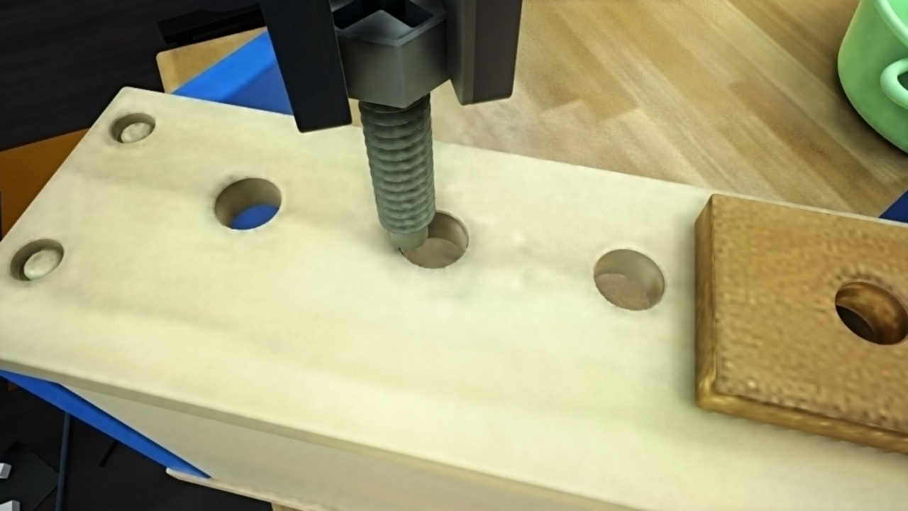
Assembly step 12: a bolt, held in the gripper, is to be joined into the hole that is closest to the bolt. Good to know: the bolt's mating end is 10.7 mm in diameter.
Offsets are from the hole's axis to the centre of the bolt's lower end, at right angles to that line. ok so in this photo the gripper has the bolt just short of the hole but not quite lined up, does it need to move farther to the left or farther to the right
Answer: farther to the right
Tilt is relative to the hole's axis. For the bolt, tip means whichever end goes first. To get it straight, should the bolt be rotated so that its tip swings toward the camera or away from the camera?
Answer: Away from the camera
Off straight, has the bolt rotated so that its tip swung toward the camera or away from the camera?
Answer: Toward the camera
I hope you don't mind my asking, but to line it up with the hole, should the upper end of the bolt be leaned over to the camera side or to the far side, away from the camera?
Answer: Camera side
